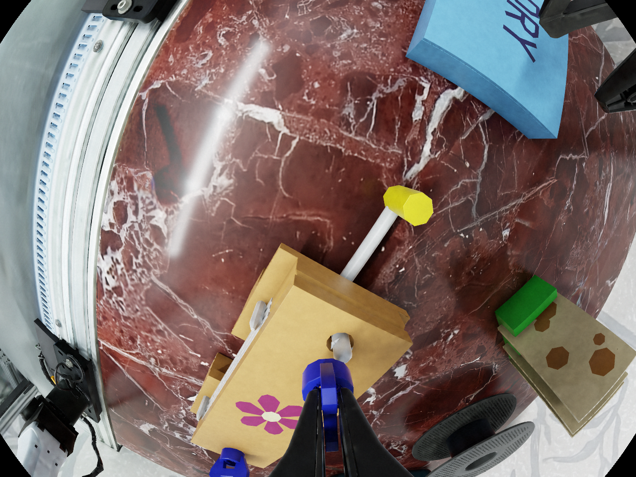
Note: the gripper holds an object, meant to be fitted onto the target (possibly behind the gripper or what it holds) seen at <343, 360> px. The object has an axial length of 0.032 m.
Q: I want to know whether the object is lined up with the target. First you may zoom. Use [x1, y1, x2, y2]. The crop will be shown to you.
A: [250, 320, 370, 440]
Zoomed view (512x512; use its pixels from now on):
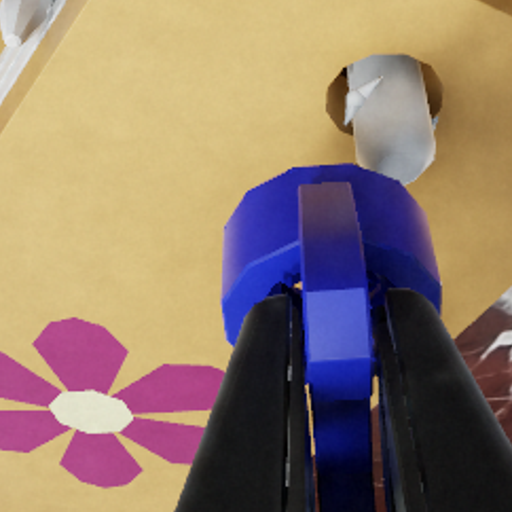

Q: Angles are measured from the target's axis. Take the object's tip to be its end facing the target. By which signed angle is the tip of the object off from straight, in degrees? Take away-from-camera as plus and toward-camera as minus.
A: +6°

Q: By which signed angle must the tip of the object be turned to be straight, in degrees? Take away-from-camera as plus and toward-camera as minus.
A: -6°

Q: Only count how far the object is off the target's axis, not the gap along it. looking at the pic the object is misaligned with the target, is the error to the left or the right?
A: to the left

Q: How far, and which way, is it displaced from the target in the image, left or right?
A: 9 mm left
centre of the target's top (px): x=398, y=170
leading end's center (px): x=326, y=238
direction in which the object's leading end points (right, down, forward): [-0.02, -0.18, 0.98]
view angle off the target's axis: 44°
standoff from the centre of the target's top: 10 mm
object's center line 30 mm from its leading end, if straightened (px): x=341, y=475
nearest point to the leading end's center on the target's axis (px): x=408, y=234
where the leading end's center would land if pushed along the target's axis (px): x=322, y=174
